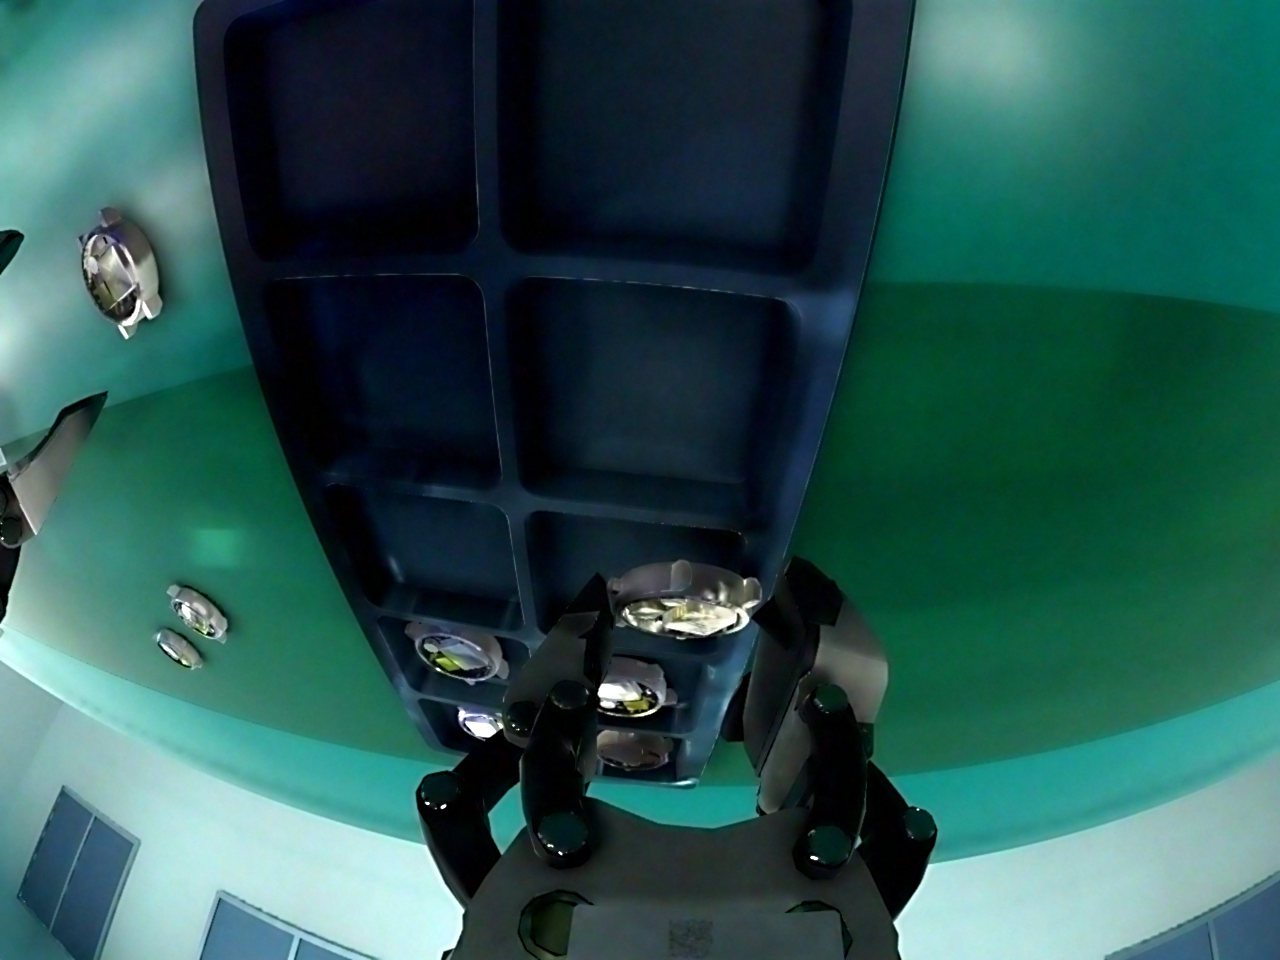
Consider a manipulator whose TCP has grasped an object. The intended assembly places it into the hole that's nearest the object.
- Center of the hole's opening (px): [631, 593]
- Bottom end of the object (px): [684, 585]
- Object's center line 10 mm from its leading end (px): [682, 619]
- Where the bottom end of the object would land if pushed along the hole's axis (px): [686, 559]
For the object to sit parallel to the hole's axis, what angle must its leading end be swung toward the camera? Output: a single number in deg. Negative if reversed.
-18
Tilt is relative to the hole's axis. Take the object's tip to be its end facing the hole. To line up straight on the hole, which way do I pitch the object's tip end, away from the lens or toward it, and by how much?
Away from the lens, 18°
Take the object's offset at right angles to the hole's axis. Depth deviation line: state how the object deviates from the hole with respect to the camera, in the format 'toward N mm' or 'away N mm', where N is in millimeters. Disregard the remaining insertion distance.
toward 17.8 mm
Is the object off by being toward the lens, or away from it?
Toward the lens, 17.8 mm.
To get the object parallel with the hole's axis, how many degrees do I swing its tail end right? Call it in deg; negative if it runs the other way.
-1
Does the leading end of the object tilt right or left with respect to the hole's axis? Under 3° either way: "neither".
neither
